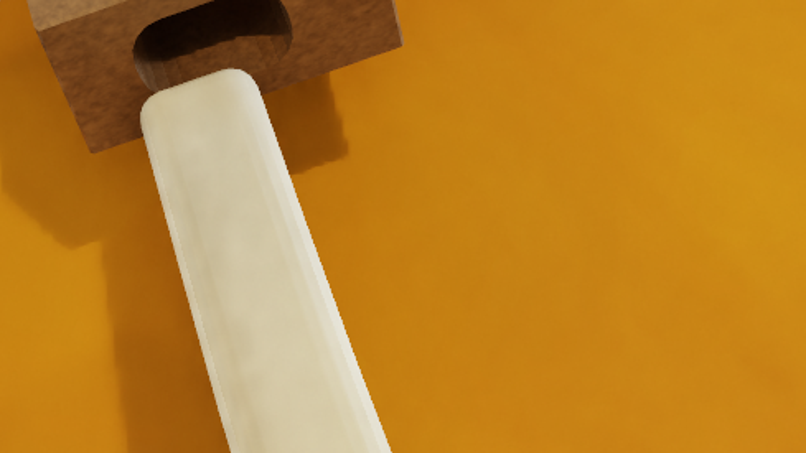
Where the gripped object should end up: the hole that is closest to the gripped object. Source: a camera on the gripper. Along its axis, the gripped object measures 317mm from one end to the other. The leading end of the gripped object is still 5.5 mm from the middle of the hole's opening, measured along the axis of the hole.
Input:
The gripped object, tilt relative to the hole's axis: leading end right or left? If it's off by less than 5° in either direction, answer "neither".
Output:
neither

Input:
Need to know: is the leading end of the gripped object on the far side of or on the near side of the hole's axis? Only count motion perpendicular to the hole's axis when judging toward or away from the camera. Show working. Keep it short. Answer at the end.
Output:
Leading end at (196, 96), hole at (213, 44)
Gap along the axis ≈ 5.5 mm
Pushed straight in, it lands at (186, 66)
Its miss has a component of 12.2 px to the far side
Scale that way ≈ 5.97 px/mm
Offset = 12.2 / 5.97 = 2.0 mm
Answer: Far side

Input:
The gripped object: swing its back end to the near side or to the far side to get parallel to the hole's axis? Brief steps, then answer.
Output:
Leading end at (196, 96)
50 mm back along its center line: (281, 357)
If it were straight, that would be at (301, 407)
The difference has a component of 48.7 px to the near side
At about 5.57 px/mm, that's 48.7 / 5.57 = 8.7 mm
Its back end leans asin(8.7 / 50) = 10° that way, so its leading end points to the far side
Answer: Far side
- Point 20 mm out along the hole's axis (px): (253, 157)
